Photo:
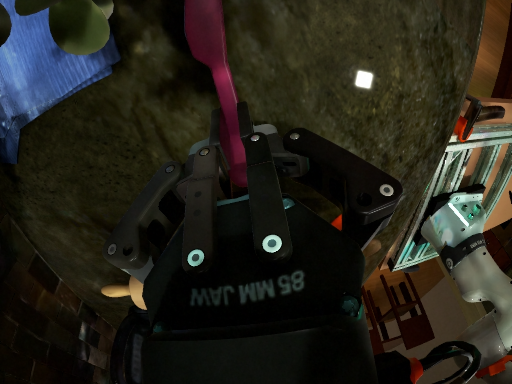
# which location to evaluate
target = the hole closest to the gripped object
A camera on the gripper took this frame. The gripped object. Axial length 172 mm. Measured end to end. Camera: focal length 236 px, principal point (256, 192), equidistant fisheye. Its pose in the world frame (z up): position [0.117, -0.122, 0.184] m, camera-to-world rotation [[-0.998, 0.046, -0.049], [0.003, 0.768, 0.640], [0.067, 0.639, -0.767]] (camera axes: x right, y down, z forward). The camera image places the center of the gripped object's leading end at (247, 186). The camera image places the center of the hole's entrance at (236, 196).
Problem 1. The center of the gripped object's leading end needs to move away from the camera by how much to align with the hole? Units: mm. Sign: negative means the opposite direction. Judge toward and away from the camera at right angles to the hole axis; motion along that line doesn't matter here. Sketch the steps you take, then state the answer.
Leading end at (247, 186), hole at (236, 196)
Gap along the axis ≈ 3.6 mm
Pushed straight in, it lands at (247, 189)
Its miss has a component of 3.2 px further from the camera
Scale that way ≈ 0.8 px/mm
Offset = 3.2 / 0.8 = 4.0 mm
=> -4.0
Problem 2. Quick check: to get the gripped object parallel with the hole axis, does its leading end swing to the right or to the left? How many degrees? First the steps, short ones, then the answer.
Leading end at (247, 186)
50 mm back along its center line: (233, 130)
If it were straight, that would be at (234, 129)
The difference has a component of 1.0 px to the left
At about 1.49 px/mm, that's 1.0 / 1.49 = 0.7 mm
Its back end leans asin(0.7 / 50) = 1° that way, so its leading end points to the right
=> 1 deg left
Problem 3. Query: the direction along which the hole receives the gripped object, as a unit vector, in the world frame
[-0.15, 0.99, 0.00]
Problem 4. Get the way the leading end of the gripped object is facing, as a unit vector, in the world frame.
[-0.16, 0.99, -0.01]
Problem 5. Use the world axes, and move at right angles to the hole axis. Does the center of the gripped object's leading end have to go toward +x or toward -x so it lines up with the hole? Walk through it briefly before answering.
Move to the right ≈ -9.8 mm, along [-0.98, -0.15, -0.13]
Move further from the camera ≈ -4.0 mm, along [0.13, 0.02, -0.99]
x: -9.8 × -0.98 + -4.0 × 0.13 = 9.1 mm
=> +x
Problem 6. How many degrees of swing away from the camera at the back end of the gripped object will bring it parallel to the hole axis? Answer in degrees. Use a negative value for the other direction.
+1
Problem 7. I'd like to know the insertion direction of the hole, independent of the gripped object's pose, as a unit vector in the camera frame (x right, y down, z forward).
[0.15, 0.75, 0.64]
